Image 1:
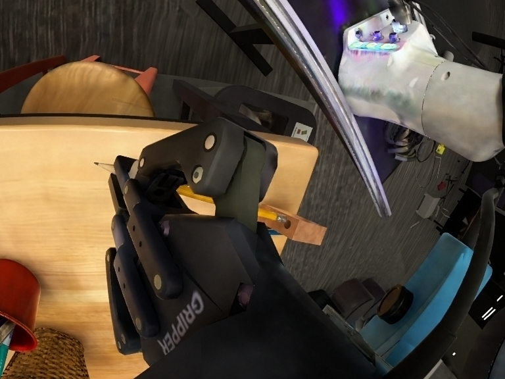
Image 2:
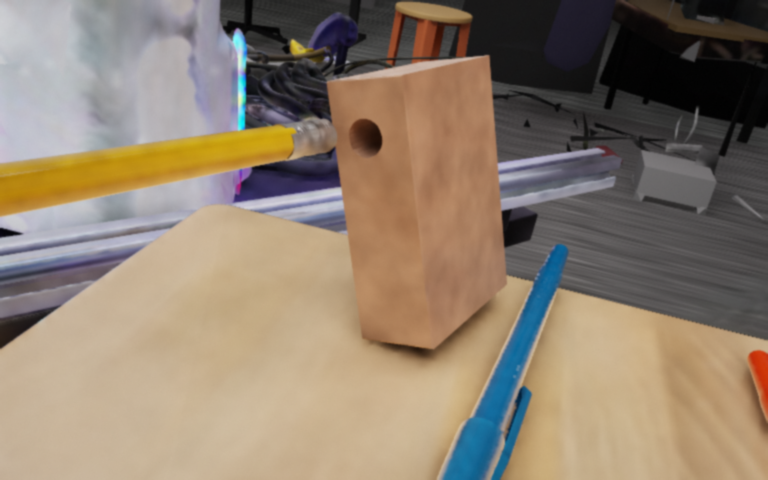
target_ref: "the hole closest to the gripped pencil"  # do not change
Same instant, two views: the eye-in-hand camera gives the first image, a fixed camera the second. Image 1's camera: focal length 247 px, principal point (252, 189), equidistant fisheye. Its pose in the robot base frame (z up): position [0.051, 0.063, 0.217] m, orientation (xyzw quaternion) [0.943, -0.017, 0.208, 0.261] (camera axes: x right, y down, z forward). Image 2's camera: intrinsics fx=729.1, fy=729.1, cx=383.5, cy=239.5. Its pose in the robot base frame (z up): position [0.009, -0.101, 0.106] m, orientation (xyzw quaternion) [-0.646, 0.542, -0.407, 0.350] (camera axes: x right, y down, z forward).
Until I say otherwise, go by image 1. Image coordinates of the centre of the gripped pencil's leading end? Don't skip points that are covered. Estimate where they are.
(283, 219)
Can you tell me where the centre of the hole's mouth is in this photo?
(287, 224)
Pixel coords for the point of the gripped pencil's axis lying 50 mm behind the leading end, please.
(246, 208)
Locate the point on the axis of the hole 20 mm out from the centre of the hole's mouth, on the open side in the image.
(273, 220)
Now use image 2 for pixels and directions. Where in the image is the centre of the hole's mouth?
(365, 138)
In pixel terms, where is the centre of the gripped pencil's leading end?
(323, 135)
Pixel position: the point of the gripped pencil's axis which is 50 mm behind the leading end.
(148, 165)
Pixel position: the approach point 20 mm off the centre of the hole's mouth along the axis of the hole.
(314, 155)
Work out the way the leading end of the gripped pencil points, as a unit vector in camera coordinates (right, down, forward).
[0.54, -0.22, 0.82]
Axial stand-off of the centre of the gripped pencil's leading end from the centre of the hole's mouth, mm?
10.0 mm
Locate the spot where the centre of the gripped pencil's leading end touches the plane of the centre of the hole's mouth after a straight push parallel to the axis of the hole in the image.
(347, 128)
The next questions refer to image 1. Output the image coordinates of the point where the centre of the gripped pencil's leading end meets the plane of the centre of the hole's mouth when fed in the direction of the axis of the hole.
(290, 221)
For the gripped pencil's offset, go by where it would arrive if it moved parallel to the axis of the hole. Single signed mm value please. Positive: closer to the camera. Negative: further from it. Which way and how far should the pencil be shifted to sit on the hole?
-3.1
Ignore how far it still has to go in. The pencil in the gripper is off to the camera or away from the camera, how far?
To the camera, 3.1 mm.
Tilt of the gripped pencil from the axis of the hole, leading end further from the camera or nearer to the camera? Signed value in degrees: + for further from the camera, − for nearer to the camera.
4.5
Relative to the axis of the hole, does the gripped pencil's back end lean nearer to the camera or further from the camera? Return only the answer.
Nearer
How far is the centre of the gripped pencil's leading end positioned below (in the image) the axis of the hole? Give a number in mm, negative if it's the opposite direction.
-4.3
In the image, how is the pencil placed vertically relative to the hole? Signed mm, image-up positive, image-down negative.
+4.3 mm
